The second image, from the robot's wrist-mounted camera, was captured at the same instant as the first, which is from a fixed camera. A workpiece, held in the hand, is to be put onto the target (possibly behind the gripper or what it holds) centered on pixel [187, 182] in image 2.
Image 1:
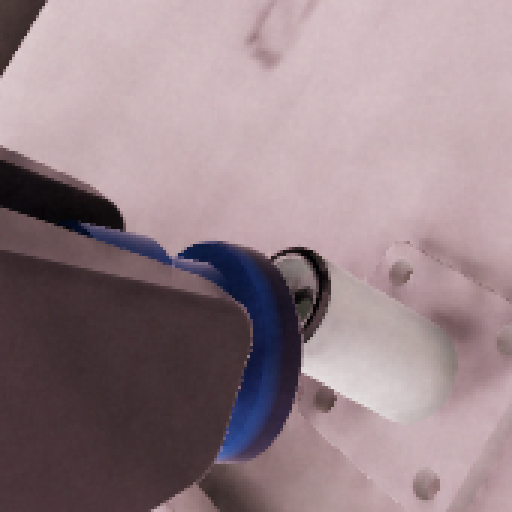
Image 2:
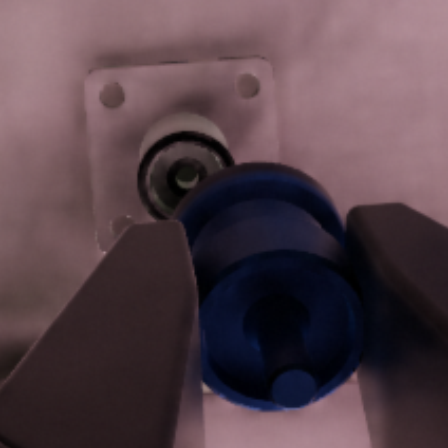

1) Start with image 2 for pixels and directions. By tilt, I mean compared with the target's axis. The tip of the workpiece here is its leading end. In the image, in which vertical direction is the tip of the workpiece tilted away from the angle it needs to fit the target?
Up

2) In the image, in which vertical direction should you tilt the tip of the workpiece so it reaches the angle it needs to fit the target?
Down

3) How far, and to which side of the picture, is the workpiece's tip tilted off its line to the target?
3° to the left

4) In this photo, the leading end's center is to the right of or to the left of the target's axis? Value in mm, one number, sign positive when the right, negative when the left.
5

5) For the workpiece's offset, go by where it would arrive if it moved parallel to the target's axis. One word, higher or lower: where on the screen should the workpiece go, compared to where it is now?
higher

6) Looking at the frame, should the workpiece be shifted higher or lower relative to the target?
Higher
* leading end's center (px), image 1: (236, 351)
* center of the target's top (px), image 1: (282, 297)
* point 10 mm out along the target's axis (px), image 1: (184, 242)
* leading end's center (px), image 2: (254, 241)
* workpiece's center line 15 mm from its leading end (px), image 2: (279, 335)
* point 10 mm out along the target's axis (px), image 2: (190, 202)
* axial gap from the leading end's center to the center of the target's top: 5 mm
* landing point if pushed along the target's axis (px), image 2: (250, 229)
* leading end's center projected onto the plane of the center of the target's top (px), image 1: (289, 380)
